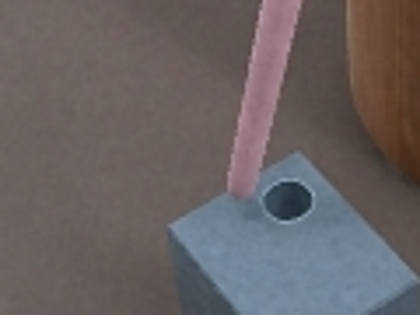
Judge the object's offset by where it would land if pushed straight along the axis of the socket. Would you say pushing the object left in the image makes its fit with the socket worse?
Yes
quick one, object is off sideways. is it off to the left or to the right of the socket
to the left
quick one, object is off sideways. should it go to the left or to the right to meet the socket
to the right
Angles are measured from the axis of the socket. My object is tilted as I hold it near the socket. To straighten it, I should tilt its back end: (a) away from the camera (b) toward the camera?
b
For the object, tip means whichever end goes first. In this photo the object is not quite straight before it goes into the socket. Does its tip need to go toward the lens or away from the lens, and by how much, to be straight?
Away from the lens, 8°
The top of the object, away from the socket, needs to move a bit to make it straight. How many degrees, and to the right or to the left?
15° to the left
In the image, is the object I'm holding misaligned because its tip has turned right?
No
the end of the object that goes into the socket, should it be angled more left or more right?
right
